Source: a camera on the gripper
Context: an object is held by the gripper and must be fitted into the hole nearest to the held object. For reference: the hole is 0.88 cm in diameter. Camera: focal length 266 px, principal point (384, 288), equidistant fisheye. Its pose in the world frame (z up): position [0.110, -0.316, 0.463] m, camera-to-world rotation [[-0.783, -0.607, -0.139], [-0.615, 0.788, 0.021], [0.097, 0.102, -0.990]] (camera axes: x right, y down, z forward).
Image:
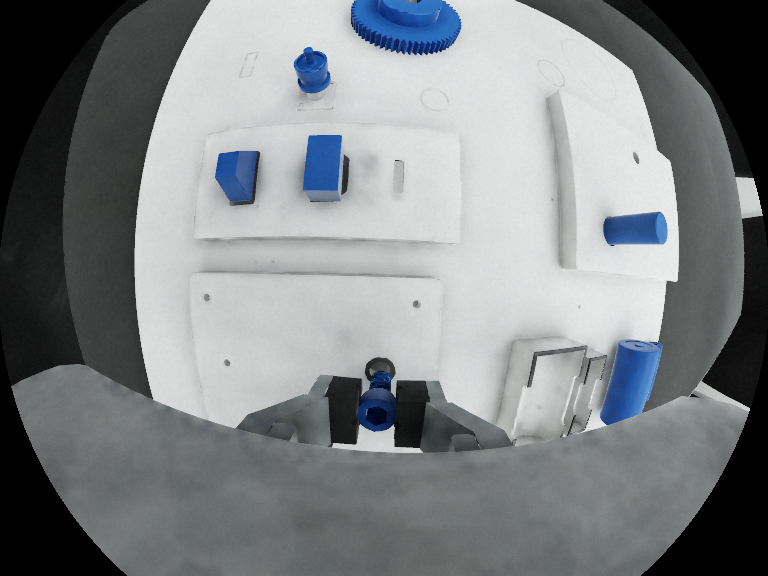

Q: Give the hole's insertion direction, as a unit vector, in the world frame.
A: [0.00, 0.00, -1.00]

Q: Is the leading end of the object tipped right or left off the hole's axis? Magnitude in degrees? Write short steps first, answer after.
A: Leading end at (381, 379)
20 mm back along its center line: (378, 402)
If it were straight, that would be at (386, 403)
The difference has a component of 7.7 px left
At about 2.92 px/mm, that's 7.7 / 2.92 = 2.6 mm
Its rear end leans asin(2.6 / 20) = 7° that way, so its leading end points right
Final answer: right, 7 degrees

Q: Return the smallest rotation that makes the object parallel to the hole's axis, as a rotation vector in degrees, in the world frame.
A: [4, -7, 0]

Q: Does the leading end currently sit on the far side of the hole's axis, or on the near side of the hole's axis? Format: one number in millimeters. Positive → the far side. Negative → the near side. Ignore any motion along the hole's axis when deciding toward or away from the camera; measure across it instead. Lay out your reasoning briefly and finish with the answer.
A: Leading end at (381, 379), hole at (380, 371)
Gap along the axis ≈ 3.3 mm
Pushed straight in, it lands at (380, 375)
Its miss has a component of 4.7 px to the far side
Scale that way ≈ 2.12 px/mm
Offset = 4.7 / 2.12 = 2.2 mm
Final answer: 2.2

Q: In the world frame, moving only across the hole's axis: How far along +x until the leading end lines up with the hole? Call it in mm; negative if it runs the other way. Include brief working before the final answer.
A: Move right ≈ 0.3 mm, along [-0.66, -0.75, 0.00]
Move to the far side ≈ -2.2 mm, along [-0.75, 0.66, 0.00]
x: 0.3 × -0.66 + -2.2 × -0.75 = 1.5 mm
Final answer: 1.5

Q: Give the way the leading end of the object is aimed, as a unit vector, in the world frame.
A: [-0.12, -0.07, -0.99]

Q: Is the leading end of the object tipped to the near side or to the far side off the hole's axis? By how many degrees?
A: far side, 3 degrees

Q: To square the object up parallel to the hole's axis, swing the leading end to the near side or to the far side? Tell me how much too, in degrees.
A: near side, 3 degrees

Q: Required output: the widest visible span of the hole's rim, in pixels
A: 21 px

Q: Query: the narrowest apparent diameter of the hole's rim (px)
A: 19 px

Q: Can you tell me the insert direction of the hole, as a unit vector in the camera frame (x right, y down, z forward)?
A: [-0.10, -0.10, 0.99]

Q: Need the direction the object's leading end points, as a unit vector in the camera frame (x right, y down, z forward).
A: [0.04, -0.08, 1.00]

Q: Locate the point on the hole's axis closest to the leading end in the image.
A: (380, 374)
